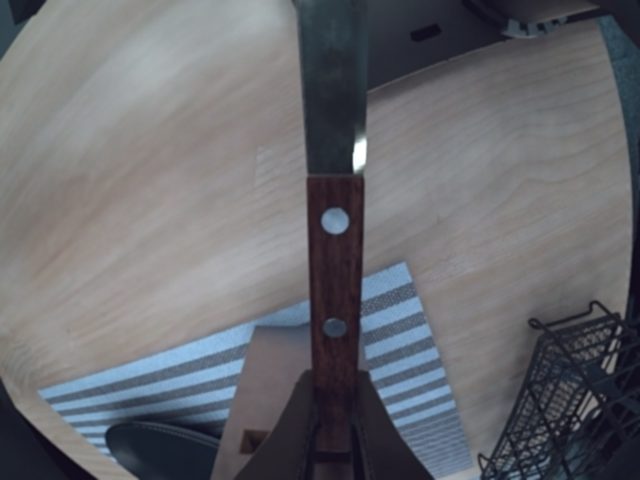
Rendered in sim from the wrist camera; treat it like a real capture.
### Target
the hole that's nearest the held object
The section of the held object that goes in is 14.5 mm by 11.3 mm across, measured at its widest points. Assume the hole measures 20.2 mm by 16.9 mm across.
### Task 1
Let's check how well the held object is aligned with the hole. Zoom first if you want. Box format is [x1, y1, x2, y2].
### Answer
[240, 310, 410, 480]
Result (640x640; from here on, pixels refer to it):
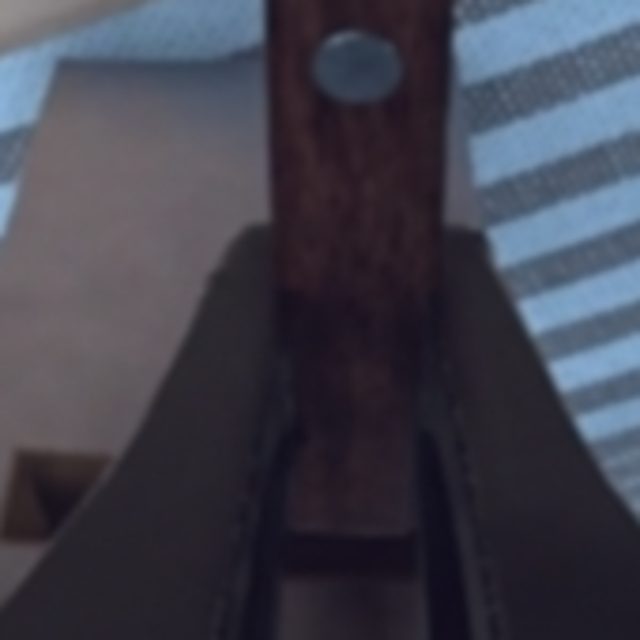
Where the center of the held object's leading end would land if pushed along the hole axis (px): (353, 529)
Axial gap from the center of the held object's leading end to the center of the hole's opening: 7 mm
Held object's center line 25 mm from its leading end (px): (356, 358)
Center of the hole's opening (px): (355, 508)
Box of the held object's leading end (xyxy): [282, 454, 422, 539]
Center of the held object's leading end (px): (353, 496)
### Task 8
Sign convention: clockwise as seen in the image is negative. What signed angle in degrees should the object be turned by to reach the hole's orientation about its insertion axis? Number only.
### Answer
3
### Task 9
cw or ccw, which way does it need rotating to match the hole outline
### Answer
ccw
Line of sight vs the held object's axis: 30°
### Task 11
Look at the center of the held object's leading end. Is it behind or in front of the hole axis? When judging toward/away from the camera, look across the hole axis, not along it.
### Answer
In front
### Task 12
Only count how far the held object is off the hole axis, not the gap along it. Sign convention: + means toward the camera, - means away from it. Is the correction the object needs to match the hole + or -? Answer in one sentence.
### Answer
The correction is -.
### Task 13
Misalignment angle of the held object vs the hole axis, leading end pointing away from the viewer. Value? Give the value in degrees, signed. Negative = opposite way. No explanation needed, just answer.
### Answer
0
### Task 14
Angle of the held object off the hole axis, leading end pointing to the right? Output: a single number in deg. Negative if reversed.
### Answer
-1
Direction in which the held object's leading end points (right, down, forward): [0.02, 0.92, 0.40]
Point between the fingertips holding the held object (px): (357, 269)
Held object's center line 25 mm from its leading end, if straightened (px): (350, 357)
